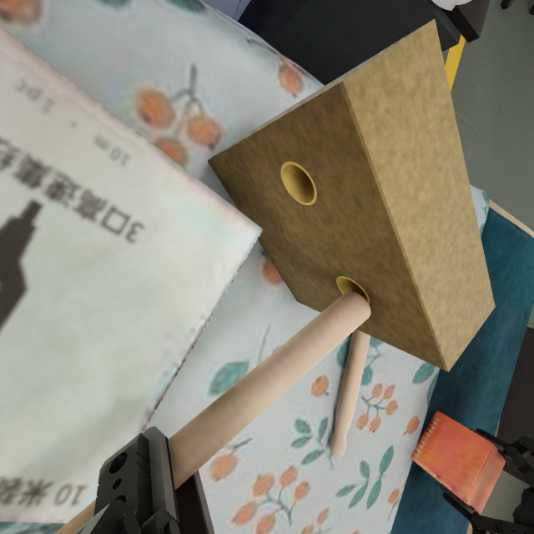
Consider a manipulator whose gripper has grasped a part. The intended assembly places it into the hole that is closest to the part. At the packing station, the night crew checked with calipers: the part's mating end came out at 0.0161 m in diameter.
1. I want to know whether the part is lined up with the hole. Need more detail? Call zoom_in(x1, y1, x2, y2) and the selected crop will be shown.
zoom_in(270, 250, 420, 400)
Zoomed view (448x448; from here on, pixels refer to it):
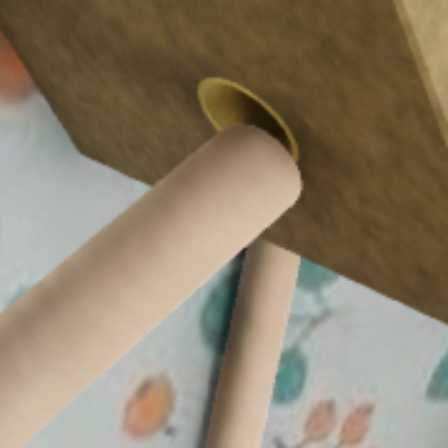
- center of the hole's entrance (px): [246, 123]
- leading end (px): [274, 150]
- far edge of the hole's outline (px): [231, 140]
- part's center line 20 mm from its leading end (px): [188, 224]
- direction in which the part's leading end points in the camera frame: [0.78, -0.56, 0.27]
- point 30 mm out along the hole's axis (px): [130, 243]
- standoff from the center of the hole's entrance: 2.1 mm
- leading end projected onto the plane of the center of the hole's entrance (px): [282, 142]
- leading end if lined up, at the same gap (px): [238, 131]
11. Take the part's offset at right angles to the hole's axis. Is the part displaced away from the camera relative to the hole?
No
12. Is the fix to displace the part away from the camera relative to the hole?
Yes
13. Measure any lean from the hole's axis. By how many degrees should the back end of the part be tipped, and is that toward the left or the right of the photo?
6°, toward the right.
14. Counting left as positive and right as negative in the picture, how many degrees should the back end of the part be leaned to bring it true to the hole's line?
-6°
